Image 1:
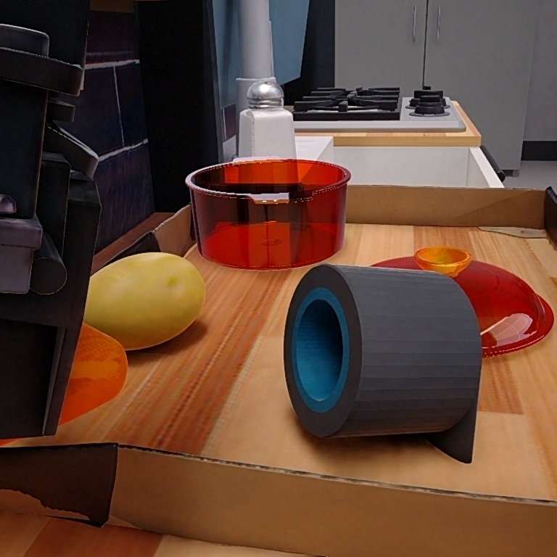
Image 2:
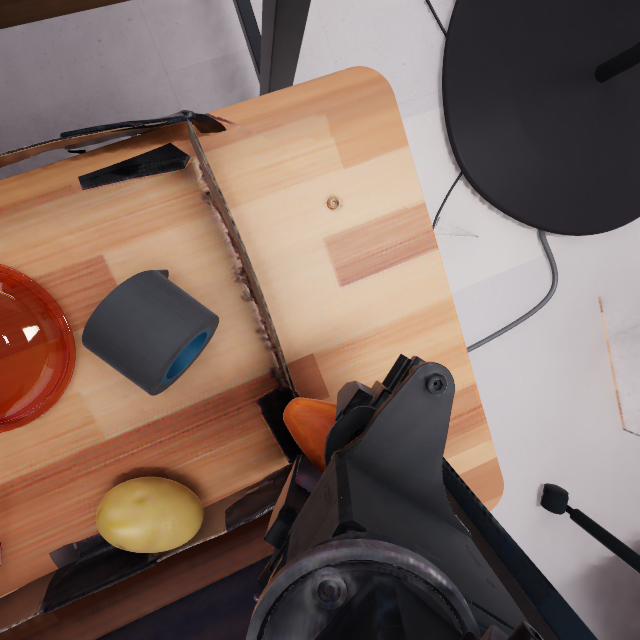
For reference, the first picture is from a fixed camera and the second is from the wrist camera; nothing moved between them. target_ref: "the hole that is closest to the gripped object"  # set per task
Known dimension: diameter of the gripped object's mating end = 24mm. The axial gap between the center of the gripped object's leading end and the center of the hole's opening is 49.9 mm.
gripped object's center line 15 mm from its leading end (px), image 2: [313, 424]
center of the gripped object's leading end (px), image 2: [286, 405]
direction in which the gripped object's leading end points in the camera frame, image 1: [0.89, 0.07, 0.46]
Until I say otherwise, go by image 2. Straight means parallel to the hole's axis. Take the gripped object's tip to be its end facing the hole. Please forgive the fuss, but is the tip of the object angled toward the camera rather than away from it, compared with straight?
No
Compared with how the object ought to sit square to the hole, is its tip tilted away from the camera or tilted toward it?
Away from the camera
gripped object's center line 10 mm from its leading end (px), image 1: [78, 369]
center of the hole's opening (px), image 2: [187, 355]
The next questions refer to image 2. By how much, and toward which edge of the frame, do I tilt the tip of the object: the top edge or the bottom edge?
3° toward the top edge
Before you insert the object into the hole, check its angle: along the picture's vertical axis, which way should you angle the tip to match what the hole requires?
Up
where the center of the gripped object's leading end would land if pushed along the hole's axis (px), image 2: [199, 341]
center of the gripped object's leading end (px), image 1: [126, 369]
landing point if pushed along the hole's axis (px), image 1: [329, 368]
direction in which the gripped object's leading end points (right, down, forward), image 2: [-0.83, -0.55, 0.02]
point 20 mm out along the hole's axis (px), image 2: [223, 381]
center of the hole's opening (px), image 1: [317, 349]
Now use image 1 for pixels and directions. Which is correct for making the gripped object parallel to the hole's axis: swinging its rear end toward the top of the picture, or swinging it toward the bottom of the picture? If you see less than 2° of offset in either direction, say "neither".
neither
